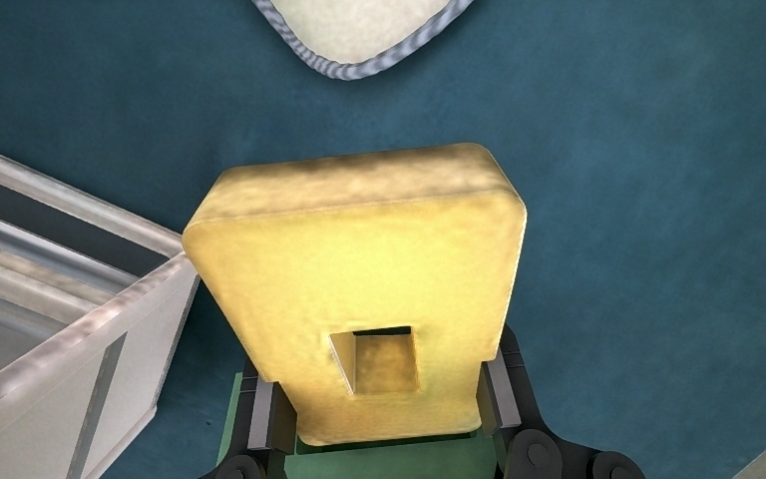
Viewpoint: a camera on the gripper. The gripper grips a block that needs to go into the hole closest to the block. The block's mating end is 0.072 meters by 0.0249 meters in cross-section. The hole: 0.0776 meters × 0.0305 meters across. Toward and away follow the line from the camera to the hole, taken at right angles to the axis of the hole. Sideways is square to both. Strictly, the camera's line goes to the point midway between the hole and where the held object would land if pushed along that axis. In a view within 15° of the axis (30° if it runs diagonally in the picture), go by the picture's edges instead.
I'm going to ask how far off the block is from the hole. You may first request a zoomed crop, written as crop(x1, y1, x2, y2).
crop(170, 39, 610, 479)
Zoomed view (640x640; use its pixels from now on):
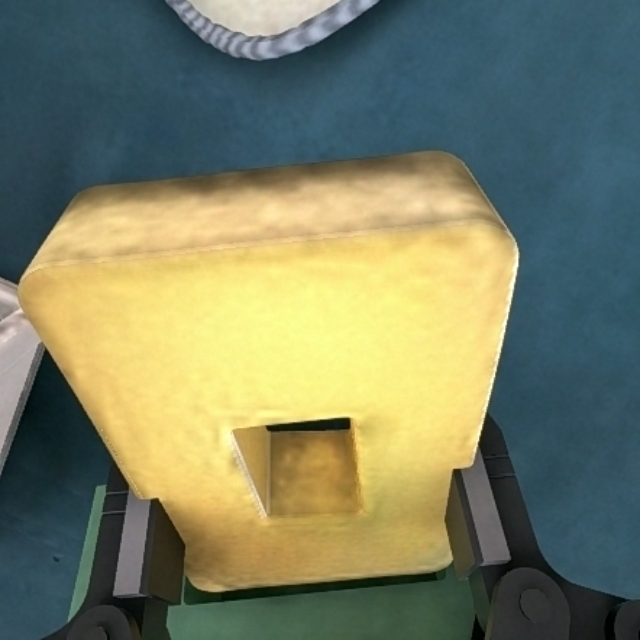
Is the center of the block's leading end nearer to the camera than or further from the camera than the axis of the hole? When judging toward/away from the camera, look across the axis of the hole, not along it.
Nearer
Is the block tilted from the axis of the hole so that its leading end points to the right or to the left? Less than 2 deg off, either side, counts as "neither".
Left
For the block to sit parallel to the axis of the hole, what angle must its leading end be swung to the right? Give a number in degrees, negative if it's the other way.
+8
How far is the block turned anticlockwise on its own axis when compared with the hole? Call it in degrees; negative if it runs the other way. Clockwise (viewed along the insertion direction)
+1
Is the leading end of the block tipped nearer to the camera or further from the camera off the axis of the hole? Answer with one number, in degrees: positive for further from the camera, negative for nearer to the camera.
-7
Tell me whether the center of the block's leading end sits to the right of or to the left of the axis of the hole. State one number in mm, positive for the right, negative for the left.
+2.6
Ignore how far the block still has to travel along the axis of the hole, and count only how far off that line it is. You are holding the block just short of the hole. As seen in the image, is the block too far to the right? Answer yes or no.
Yes
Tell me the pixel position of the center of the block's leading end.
(321,539)
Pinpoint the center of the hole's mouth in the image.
(309,535)
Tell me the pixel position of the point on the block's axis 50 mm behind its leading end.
(304,443)
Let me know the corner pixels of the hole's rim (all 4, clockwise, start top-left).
(192,499), (425,472), (447,579), (182,605)
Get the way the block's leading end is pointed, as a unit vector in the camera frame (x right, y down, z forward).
[0.09, 0.77, 0.64]
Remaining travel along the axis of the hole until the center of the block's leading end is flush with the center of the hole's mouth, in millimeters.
4.4 mm
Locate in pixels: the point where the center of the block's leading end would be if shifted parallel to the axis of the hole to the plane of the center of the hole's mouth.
(323,542)
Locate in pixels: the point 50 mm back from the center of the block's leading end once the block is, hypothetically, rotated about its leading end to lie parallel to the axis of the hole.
(290,482)
